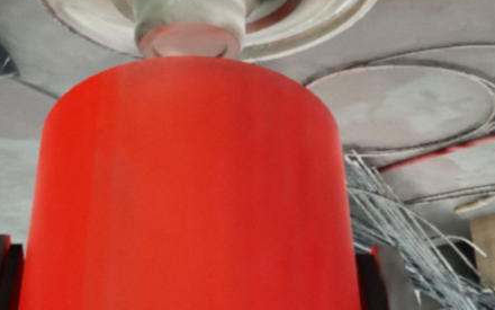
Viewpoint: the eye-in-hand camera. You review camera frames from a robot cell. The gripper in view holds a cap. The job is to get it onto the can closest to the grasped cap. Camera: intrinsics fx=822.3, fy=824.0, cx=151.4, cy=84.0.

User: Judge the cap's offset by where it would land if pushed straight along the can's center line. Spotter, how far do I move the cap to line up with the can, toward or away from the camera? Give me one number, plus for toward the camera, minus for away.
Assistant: +3.9 mm
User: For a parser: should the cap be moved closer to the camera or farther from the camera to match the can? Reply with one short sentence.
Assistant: It should be moved closer to the camera.
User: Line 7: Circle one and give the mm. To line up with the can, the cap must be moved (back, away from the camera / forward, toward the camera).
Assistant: Forward, toward the camera, 3.9 mm
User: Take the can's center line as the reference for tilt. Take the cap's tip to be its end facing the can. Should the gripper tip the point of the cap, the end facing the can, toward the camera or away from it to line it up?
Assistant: Toward the camera
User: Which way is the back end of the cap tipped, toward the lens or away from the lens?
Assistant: Toward the lens
